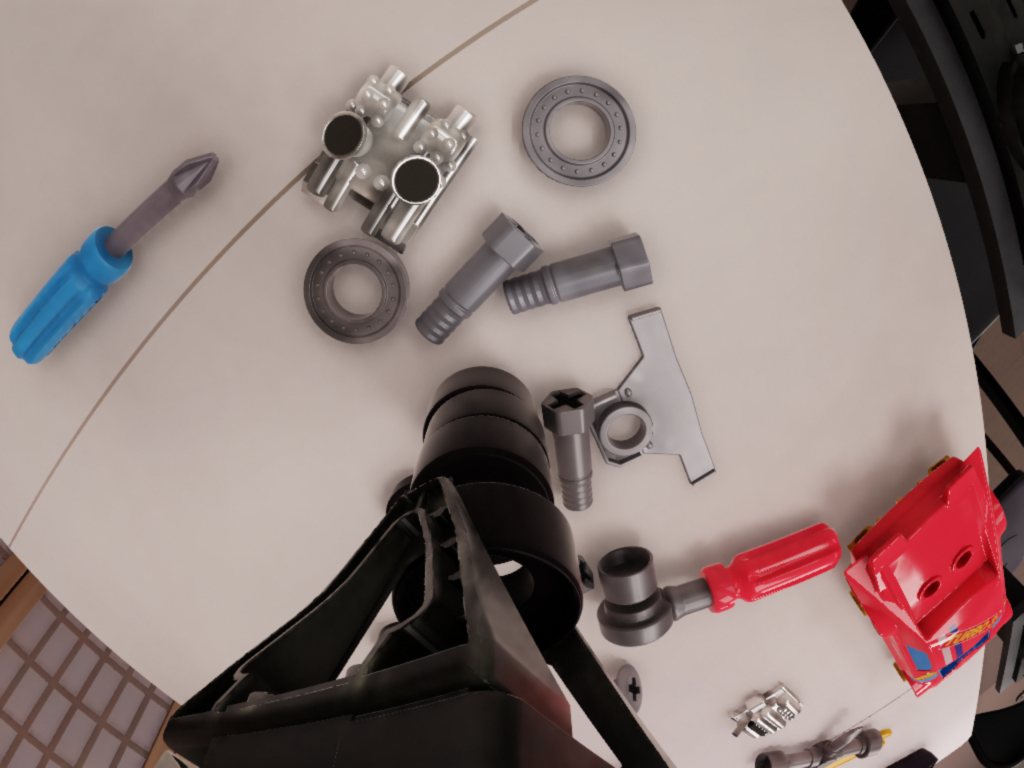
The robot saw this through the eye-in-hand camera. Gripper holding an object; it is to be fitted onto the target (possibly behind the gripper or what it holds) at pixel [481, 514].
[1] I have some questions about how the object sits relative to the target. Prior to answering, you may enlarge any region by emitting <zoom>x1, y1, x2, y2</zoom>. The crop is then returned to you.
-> <zoom>380, 380, 660, 660</zoom>
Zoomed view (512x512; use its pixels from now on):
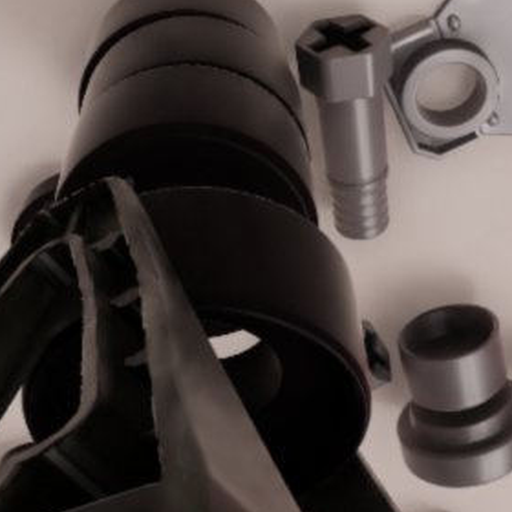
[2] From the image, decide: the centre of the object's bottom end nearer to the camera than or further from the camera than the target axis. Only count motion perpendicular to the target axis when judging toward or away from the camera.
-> Nearer
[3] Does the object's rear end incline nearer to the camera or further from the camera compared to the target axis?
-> Further
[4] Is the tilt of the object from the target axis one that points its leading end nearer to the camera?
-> Yes
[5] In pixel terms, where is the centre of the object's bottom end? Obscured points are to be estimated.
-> (199, 301)
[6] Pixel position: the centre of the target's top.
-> (184, 245)
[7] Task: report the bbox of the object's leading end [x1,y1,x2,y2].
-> [45, 180, 352, 398]
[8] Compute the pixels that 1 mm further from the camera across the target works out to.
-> 4.9
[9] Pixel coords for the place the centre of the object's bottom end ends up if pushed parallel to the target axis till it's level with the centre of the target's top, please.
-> (200, 222)
